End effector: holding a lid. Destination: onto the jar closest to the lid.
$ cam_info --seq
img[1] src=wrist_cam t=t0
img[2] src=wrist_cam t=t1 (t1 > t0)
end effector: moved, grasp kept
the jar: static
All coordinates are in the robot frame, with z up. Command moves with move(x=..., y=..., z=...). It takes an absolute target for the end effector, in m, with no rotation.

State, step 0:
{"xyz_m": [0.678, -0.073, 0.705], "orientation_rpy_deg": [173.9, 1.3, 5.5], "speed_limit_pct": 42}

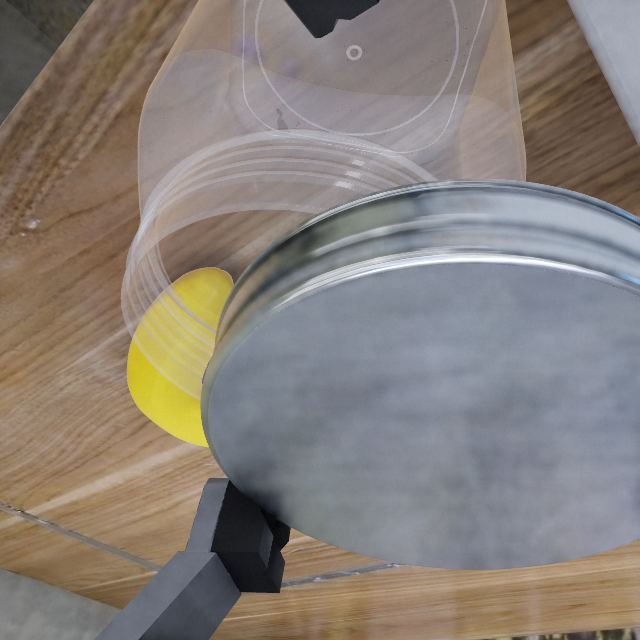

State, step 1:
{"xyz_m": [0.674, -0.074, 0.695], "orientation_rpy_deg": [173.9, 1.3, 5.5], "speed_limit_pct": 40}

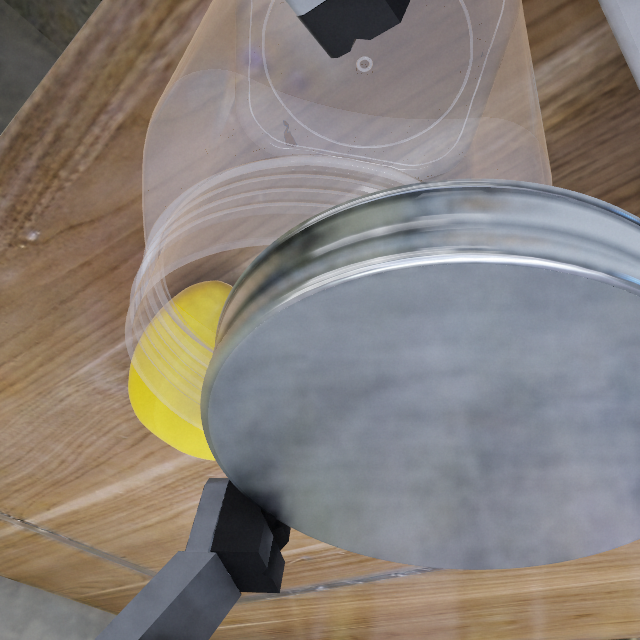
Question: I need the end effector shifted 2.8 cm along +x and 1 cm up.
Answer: move(x=0.702, y=-0.074, z=0.705)
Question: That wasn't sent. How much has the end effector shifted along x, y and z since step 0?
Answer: [-0.004, -0.001, -0.010]
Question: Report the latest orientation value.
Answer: [173.9, 1.3, 5.5]
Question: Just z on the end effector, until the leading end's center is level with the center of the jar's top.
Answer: move(x=0.674, y=-0.074, z=0.689)
